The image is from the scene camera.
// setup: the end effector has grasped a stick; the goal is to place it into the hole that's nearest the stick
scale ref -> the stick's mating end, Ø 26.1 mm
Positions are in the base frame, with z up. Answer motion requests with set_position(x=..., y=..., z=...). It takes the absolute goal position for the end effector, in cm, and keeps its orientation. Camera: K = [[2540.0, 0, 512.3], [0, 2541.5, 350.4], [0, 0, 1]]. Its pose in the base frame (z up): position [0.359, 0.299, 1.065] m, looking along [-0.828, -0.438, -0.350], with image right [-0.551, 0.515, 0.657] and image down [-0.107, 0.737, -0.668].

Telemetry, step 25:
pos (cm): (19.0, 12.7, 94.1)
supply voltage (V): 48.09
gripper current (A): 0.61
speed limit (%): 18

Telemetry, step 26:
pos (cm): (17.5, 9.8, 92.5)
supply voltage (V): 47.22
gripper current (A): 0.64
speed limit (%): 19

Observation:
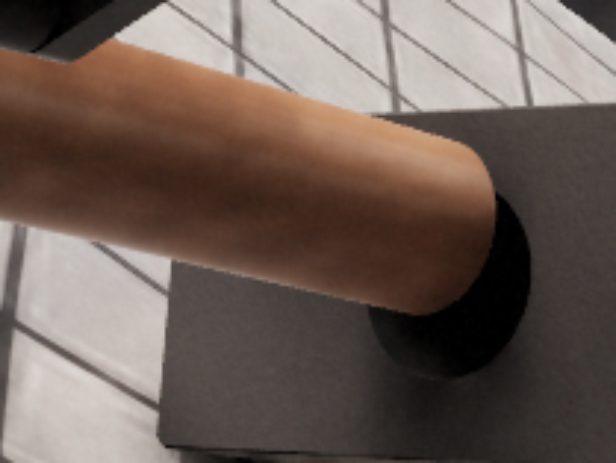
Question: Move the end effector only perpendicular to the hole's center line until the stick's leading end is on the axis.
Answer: set_position(x=17.5, y=10.4, z=92.1)

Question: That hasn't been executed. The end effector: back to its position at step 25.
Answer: set_position(x=19.0, y=12.7, z=94.1)

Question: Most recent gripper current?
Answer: 0.64 A
